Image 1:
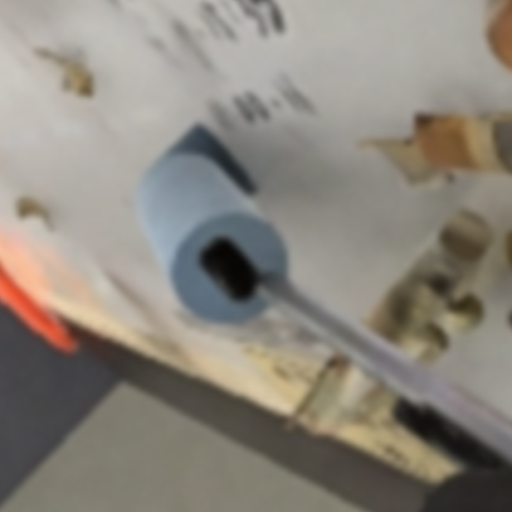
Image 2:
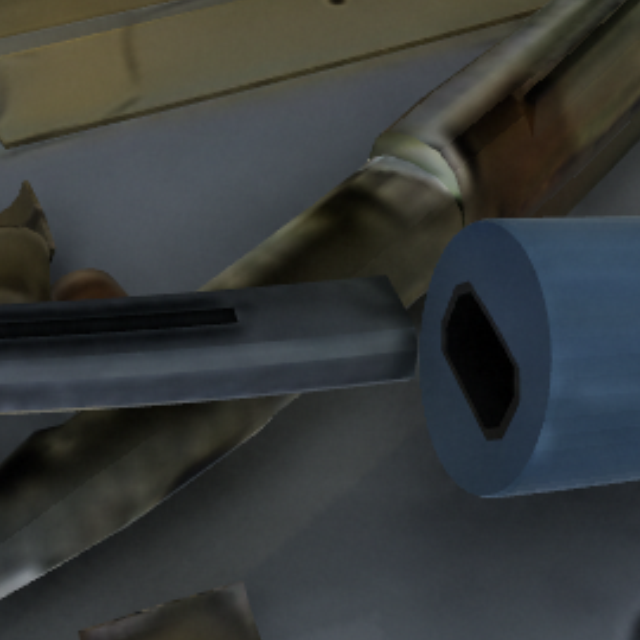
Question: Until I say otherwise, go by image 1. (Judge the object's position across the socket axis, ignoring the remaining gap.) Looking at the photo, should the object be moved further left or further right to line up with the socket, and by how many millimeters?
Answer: Further left, 7.6 mm

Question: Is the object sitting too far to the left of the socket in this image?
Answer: No

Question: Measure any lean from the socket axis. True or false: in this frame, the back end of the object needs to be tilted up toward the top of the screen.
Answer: False

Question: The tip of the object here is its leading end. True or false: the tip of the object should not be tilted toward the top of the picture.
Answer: False

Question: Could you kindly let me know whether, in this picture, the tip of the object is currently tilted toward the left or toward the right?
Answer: The tip is tilted toward the left.

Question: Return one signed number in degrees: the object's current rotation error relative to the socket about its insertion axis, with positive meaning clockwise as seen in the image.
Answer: -8

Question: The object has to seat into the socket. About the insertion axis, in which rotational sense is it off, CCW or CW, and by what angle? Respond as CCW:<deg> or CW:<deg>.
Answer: CCW:8

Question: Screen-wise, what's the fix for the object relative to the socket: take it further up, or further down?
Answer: Take it further up on the screen.
